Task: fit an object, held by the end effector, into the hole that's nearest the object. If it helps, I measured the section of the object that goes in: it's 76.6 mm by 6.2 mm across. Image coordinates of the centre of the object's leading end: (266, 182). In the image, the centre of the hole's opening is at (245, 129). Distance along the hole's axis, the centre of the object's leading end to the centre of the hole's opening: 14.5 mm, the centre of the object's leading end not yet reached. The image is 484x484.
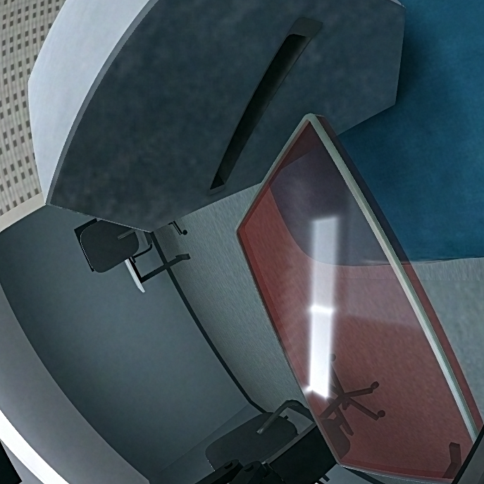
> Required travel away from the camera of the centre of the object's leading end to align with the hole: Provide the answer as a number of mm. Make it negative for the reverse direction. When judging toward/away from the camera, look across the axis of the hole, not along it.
-19.6
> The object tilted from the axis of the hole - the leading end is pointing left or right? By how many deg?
Right, 8°
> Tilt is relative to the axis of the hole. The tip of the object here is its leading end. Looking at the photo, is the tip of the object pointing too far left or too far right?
It's pointing too far right.
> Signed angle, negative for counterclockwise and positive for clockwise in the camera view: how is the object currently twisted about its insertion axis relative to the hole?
3°
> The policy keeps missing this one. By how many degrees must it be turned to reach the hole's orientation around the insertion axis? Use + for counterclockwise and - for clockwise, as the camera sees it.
3°
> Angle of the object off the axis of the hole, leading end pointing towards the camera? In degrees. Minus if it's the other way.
-14
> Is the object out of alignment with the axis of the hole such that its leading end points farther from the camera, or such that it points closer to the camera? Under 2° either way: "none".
Farther
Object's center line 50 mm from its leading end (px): (319, 302)
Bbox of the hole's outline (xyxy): [209, 33, 312, 190]
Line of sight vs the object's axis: 60°
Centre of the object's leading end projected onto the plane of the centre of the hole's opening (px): (247, 153)
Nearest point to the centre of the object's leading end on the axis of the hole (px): (266, 162)
